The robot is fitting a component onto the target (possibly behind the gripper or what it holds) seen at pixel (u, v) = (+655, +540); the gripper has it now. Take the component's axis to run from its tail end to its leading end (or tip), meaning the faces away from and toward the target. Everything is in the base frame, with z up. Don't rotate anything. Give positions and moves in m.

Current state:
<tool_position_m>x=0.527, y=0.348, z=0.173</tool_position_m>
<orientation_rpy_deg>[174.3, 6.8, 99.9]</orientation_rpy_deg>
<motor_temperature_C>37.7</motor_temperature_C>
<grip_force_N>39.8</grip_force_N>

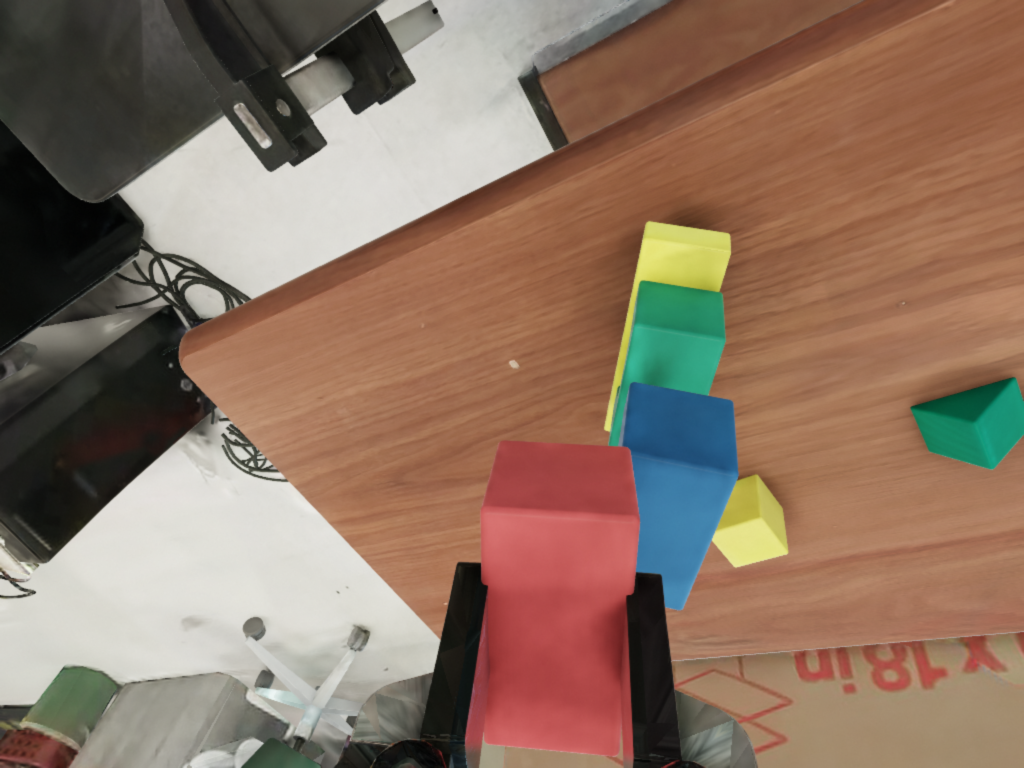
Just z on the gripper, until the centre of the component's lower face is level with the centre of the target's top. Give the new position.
x=0.527, y=0.348, z=0.152

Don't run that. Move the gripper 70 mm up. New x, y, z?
x=0.527, y=0.348, z=0.243

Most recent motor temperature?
37.7 C
